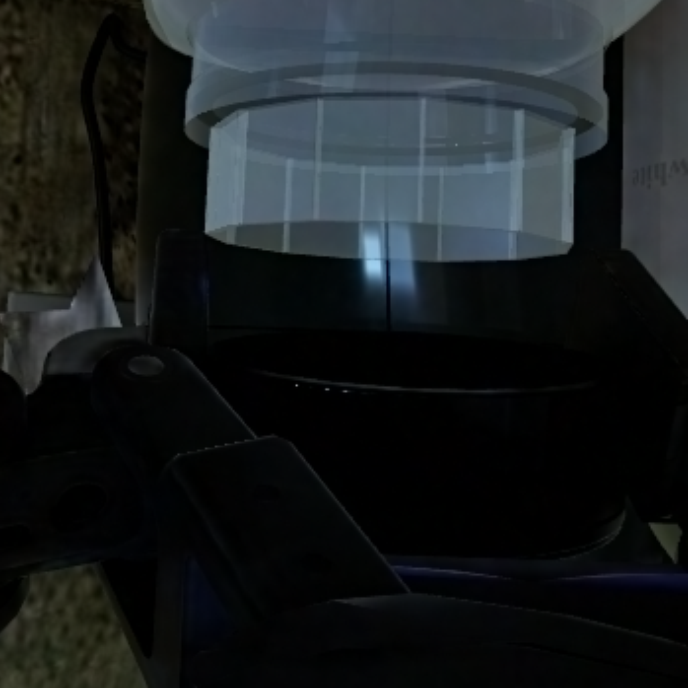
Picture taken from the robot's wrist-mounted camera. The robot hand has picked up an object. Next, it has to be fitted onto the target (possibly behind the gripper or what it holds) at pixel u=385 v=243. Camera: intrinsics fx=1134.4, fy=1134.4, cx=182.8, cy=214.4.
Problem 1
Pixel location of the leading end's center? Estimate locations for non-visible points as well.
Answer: x=407, y=355
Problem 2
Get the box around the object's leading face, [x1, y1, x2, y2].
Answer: [201, 329, 629, 393]
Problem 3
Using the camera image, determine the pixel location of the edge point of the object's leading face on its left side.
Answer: x=204, y=346
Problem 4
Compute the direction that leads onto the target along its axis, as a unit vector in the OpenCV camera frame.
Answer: [0.06, -0.99, 0.12]
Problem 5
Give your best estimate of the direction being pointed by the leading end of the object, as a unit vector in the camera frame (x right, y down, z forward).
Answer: [0.02, -1.00, -0.02]
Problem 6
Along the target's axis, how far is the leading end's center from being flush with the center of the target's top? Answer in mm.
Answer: 15.0 mm
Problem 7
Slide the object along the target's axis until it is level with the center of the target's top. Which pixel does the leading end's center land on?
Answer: x=411, y=244
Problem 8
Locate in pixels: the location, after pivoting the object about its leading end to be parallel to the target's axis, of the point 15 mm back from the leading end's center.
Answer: x=403, y=470
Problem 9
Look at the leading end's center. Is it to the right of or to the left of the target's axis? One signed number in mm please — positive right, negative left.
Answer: 3.5
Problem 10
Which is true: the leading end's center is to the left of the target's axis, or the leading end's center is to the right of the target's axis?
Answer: Right
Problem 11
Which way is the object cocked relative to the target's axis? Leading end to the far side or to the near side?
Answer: Near side
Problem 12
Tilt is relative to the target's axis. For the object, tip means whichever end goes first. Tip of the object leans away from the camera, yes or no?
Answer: No
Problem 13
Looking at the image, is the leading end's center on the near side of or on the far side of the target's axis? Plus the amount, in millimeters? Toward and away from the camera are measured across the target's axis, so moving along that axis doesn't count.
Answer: Hard to tell from this view: somewhere between 3.0 mm to the near side and 8.0 mm to the far side. A closer look or another angle would help.
